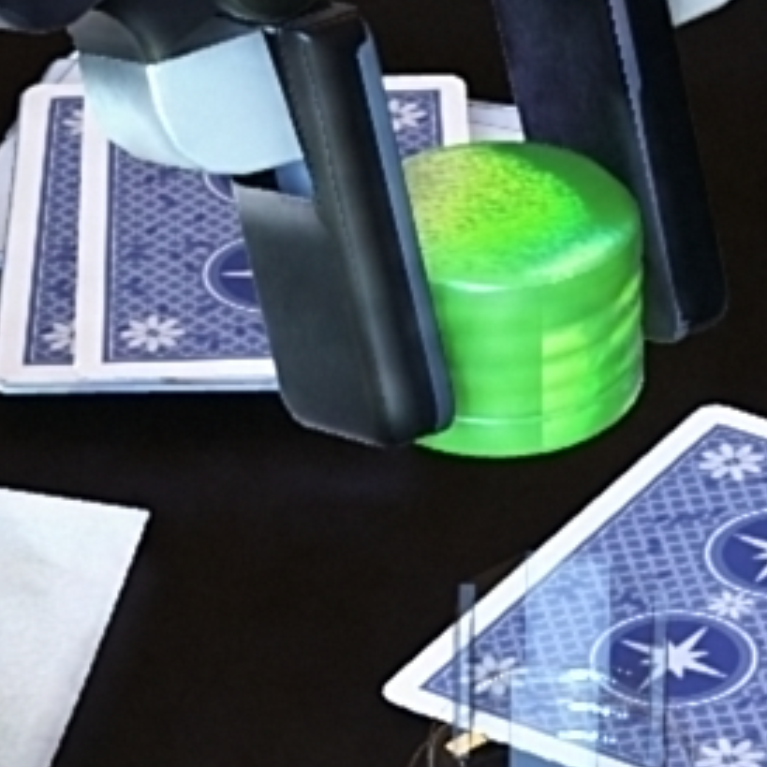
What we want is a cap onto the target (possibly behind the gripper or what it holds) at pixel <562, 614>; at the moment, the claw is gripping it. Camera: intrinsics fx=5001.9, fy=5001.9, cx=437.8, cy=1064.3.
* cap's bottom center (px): (498, 379)
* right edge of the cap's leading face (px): (642, 378)
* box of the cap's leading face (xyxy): [354, 302, 642, 458]
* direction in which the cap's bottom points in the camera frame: [0.02, 0.76, 0.65]
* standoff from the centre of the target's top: 19.0 mm
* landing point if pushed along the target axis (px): (499, 553)
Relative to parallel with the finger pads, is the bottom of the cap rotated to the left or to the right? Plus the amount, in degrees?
left, 1°
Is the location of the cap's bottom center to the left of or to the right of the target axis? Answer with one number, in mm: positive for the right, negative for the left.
-5.7
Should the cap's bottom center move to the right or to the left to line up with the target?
right
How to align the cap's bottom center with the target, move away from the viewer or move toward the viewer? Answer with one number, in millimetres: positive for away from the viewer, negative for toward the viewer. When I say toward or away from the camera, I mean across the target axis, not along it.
-9.6
